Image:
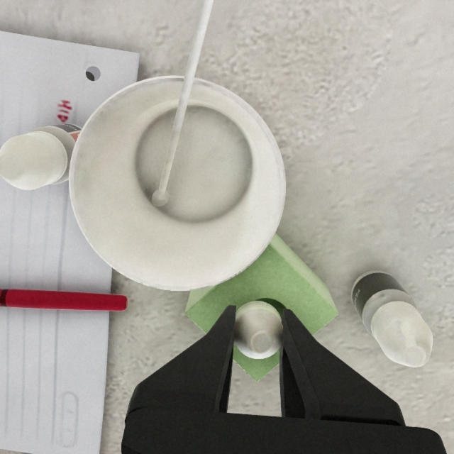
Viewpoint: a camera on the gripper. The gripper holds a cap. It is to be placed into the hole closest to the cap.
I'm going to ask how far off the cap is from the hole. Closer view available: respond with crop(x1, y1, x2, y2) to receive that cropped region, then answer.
crop(210, 280, 330, 400)
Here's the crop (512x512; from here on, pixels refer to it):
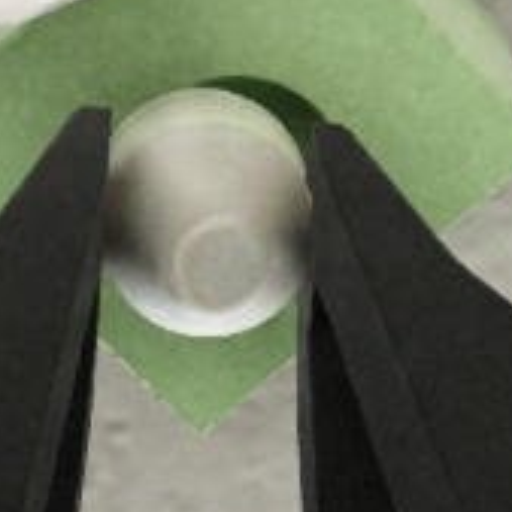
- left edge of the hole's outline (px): [127, 184]

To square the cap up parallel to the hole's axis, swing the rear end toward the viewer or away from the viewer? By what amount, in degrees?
13 degrees away

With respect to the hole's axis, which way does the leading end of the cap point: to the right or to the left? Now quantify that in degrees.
1 degree left
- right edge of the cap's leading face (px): [307, 185]
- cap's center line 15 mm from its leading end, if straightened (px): [205, 268]
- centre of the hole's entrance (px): [236, 177]

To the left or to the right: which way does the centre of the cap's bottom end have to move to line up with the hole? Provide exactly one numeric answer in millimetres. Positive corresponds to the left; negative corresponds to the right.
-3.3

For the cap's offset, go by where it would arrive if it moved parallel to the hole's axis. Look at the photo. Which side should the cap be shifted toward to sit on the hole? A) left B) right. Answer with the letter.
B
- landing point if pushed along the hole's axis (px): [200, 175]
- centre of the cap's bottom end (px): [201, 192]

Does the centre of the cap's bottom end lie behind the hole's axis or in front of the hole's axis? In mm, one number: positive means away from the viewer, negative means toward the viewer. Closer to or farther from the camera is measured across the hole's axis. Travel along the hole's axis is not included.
-0.4

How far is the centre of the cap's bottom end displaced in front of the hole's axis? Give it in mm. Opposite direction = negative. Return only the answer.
0.4
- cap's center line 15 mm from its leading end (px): [207, 230]
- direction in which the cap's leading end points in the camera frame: [0.03, -0.02, 1.00]
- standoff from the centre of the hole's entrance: 3.7 mm
